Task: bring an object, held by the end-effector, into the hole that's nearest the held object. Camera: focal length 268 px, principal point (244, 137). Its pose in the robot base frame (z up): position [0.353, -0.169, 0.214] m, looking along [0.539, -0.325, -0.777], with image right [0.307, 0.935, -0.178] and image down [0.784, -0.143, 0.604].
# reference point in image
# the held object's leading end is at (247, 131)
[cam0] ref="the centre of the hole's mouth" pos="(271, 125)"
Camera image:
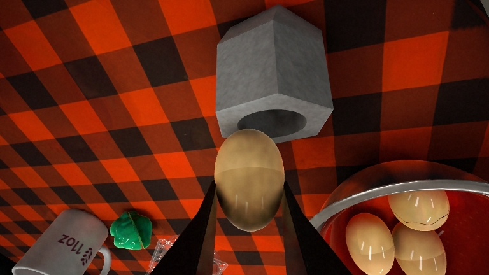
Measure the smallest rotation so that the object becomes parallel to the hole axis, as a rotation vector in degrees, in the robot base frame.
[0, -1, 0]
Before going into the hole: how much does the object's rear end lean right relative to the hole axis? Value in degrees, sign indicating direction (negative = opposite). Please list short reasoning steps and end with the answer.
Leading end at (247, 131)
50 mm back along its center line: (250, 205)
If it were straight, that would be at (249, 205)
The difference has a component of 0.6 px right
At about 1.61 px/mm, that's 0.6 / 1.61 = 0.4 mm
Its rear end leans asin(0.4 / 50) = 0° that way
Answer: 0
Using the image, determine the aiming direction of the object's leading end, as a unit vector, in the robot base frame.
[-0.55, 0.00, -0.83]
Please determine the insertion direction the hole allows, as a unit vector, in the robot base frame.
[-0.54, 0.00, -0.84]
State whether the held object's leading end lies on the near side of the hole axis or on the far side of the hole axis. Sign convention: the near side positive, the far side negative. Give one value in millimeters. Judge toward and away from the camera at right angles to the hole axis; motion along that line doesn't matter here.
-4.4
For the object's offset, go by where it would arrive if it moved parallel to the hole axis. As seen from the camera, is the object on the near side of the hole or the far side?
far
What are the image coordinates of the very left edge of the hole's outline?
(237, 126)
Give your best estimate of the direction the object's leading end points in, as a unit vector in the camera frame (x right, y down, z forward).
[-0.03, -0.94, 0.35]
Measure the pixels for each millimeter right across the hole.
1.5
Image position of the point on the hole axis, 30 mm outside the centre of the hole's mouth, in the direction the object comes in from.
(274, 168)
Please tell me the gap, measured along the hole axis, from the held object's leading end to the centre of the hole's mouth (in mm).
1.6 mm
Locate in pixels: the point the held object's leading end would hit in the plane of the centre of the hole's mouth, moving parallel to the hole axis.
(247, 128)
